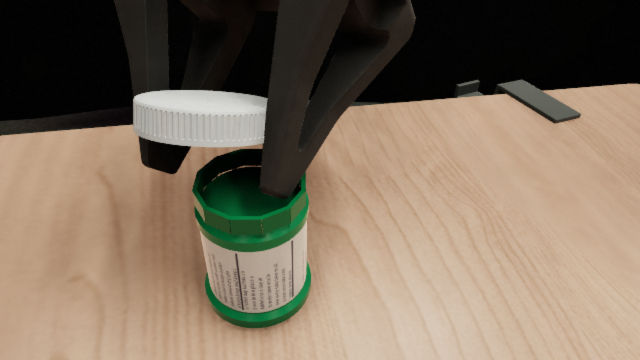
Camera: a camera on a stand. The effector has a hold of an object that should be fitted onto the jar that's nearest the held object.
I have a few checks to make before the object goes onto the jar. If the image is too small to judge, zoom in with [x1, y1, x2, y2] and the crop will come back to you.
[30, 0, 350, 320]
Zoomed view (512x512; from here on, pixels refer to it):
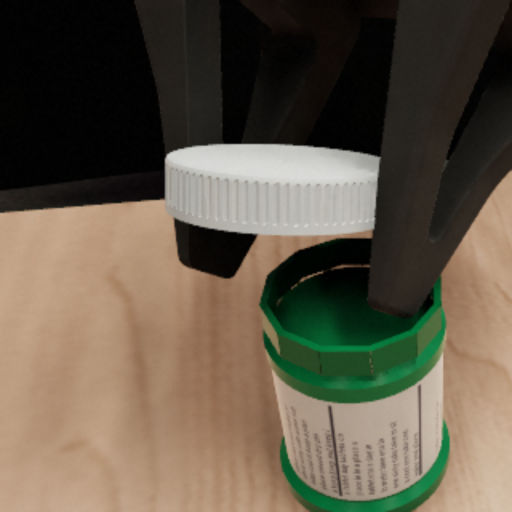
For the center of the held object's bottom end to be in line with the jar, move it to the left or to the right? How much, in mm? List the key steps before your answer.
Leading end at [285, 209], jar at [353, 289]
Gap along the axis ≈ 16.0 mm
Pushed straight on, it lands at [295, 277]
Its miss has a component of 56.1 px to the left
Scale that way ≈ 5.21 px/mm
Offset = 56.1 / 5.21 = 10.8 mm
So: Right, 10.8 mm
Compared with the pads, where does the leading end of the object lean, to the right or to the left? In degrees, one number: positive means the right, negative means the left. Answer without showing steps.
0
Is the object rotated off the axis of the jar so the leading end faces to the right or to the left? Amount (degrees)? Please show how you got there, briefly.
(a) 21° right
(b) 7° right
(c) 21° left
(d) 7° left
Leading end at [285, 209]
10 mm back along its center line: [285, 154]
If it were straight, that would be at [278, 161]
The difference has a component of 7.6 px to the right
At about 5.77 px/mm, that's 7.6 / 5.77 = 1.3 mm
Its rear end leans asin(1.3 / 10) = 7° that way, so its leading end points to the left
So: d
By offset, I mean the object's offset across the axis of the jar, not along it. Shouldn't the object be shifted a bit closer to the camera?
Yes
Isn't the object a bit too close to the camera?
No
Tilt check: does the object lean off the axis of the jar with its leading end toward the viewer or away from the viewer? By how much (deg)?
Toward, 21°
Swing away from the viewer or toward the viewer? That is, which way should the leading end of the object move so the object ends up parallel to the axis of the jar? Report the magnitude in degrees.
Away, 21°
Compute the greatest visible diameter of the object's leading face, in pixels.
232 px
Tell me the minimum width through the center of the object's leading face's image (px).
46 px
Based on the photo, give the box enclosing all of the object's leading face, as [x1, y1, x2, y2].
[165, 189, 397, 235]
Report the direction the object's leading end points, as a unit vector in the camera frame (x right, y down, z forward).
[-0.08, 0.95, 0.29]
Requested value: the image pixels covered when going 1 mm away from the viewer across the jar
3.3
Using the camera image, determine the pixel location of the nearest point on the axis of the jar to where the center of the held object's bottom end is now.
[347, 220]
